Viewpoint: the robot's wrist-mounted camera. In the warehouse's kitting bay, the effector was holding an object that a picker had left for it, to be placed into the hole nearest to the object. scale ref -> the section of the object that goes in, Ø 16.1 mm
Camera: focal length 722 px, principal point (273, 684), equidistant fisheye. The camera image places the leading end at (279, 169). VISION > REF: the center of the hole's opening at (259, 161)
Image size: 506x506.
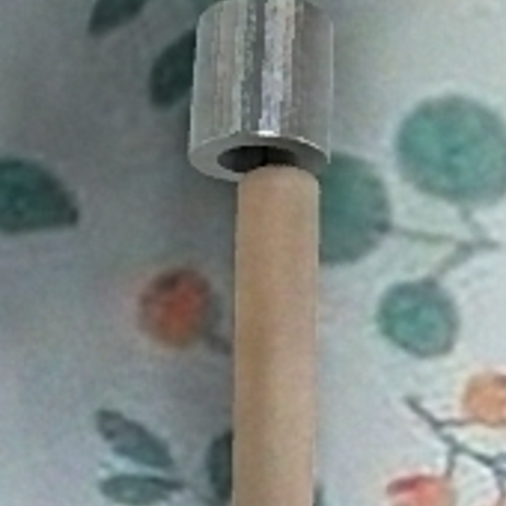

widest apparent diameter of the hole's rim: 85 px
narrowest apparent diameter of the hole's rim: 30 px
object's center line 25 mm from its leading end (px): (276, 284)
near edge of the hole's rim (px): (259, 145)
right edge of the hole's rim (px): (301, 162)
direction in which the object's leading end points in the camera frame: [0.02, -0.93, -0.37]
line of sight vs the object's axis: 70.9°
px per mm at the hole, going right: 5.1
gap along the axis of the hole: 1.8 mm
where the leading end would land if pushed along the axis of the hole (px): (279, 161)
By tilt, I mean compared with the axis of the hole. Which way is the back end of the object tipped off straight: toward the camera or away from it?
The back end is tipped away from the camera.
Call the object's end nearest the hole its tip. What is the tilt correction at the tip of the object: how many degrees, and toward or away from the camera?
2.6° away from the camera
